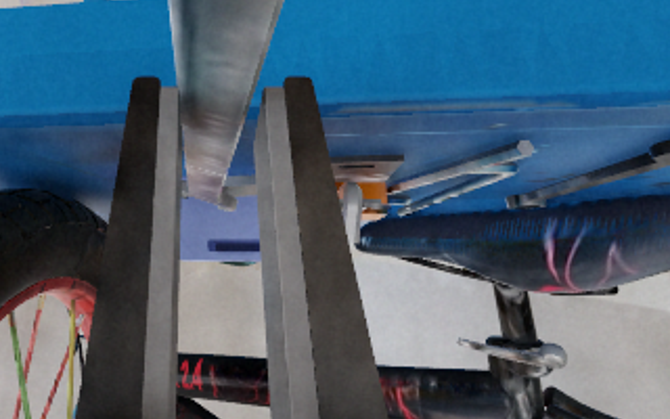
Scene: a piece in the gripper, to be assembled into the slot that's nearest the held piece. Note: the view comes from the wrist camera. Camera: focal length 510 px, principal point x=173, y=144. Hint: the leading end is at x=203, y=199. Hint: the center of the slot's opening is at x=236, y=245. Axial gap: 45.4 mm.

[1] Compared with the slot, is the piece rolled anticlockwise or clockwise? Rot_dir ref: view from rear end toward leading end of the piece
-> Clockwise
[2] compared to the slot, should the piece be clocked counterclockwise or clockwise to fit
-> counterclockwise
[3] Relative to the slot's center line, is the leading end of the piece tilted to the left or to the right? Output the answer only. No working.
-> Left
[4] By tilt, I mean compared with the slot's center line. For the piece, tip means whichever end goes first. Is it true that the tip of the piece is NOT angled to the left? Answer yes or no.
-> no
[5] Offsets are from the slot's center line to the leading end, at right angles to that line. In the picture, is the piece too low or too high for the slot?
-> It's too high in the picture.
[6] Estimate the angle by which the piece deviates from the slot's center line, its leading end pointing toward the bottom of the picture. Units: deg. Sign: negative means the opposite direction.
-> -1
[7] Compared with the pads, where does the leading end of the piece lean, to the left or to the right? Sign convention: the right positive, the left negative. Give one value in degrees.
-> 0
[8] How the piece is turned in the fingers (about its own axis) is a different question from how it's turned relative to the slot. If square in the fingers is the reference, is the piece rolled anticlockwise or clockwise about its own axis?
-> Clockwise
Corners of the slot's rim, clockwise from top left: x=208, y=239, x=265, y=239, x=266, y=251, x=208, y=251
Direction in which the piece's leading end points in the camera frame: [0.04, 0.22, 0.98]
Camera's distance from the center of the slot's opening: 26.8 cm
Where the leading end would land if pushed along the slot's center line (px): x=213, y=210
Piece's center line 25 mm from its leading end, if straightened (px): x=196, y=190
